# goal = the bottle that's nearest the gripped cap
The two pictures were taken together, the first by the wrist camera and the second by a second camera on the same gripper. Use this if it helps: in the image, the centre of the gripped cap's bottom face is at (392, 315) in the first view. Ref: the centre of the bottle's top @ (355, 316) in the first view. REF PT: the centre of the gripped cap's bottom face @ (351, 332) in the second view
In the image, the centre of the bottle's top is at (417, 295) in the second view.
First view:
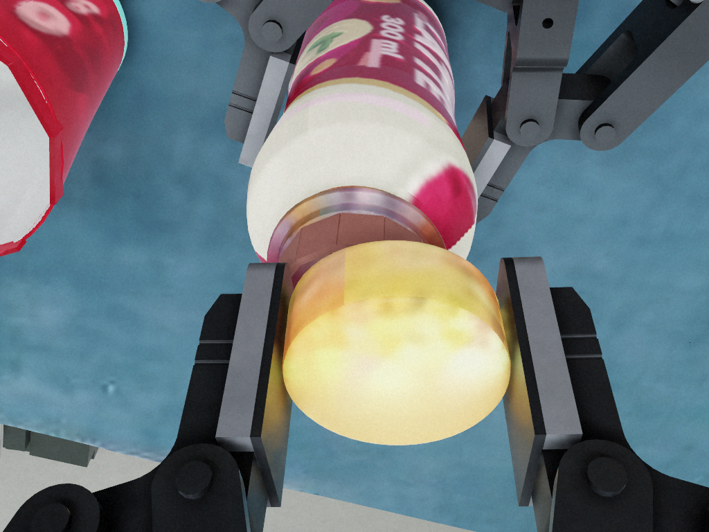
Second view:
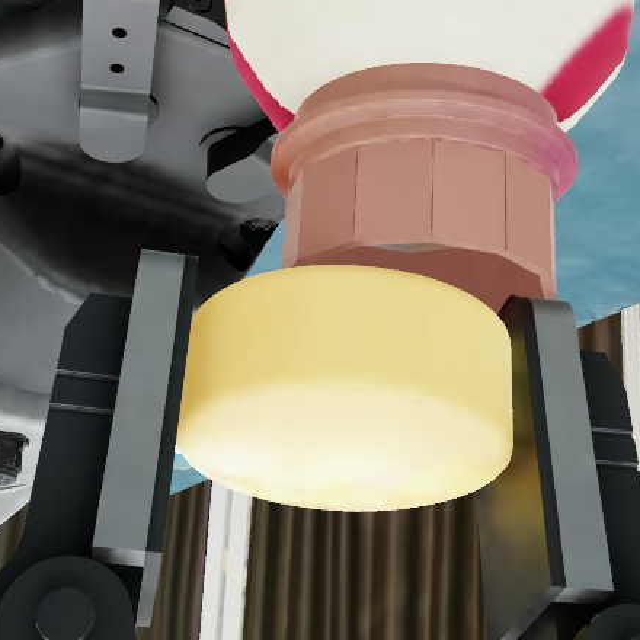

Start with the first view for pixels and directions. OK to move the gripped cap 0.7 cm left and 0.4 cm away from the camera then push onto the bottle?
No. Tilt the gripped cap's tail end 7° toward the camera, pivoting on its leading end. Then make that move, and guide it straight on.
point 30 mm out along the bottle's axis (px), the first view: (349, 429)
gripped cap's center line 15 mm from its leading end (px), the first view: (393, 377)
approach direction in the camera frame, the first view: [0.03, -0.54, 0.84]
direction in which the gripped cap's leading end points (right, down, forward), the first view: [0.03, -0.64, 0.77]
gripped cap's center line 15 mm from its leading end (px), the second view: (347, 450)
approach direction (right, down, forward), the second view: [0.06, -0.91, 0.40]
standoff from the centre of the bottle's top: 0.5 cm
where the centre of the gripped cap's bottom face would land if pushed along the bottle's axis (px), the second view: (354, 297)
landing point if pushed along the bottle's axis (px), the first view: (392, 301)
